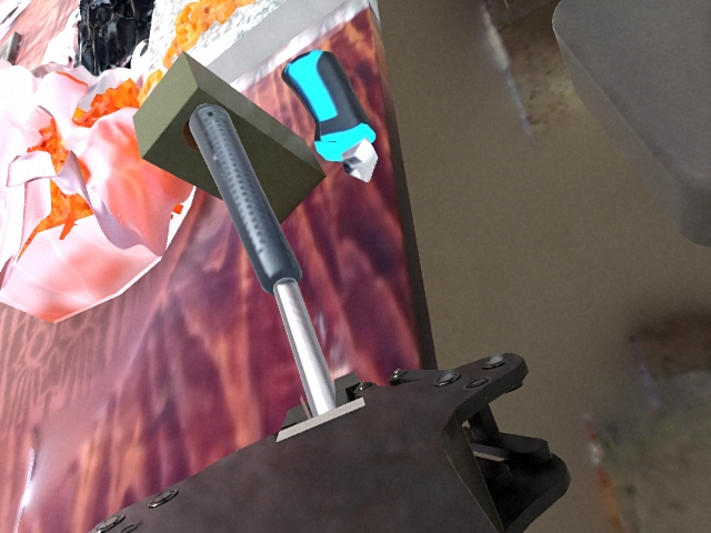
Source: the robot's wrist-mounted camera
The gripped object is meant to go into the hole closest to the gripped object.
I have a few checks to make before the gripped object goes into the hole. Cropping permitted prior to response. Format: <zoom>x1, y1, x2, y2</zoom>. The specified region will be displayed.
<zoom>110, 40, 280, 210</zoom>
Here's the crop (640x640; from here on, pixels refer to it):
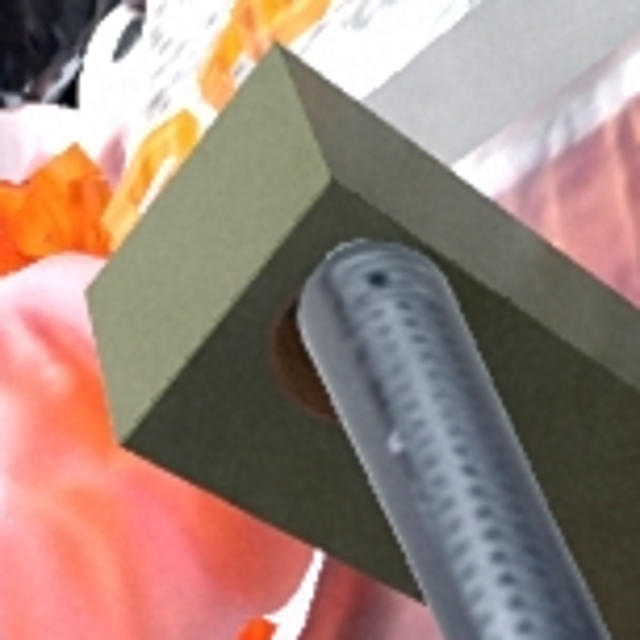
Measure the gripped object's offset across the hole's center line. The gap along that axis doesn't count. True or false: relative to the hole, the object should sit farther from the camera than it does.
True
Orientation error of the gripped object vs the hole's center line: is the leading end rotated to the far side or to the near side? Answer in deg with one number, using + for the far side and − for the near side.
1
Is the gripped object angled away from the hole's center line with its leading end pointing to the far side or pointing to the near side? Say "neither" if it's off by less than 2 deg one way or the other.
neither
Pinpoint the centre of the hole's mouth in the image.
(357, 349)
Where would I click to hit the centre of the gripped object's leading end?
(364, 282)
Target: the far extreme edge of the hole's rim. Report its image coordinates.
(383, 415)
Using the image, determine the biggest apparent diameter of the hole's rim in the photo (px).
164
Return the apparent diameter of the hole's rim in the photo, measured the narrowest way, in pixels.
143
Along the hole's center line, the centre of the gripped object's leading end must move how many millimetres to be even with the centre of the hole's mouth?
3.3 mm
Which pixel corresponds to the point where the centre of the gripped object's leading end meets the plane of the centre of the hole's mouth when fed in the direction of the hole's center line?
(359, 272)
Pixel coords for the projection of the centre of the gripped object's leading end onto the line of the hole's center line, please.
(361, 360)
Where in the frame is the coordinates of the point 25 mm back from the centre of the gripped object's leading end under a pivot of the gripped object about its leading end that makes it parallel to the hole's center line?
(397, 368)
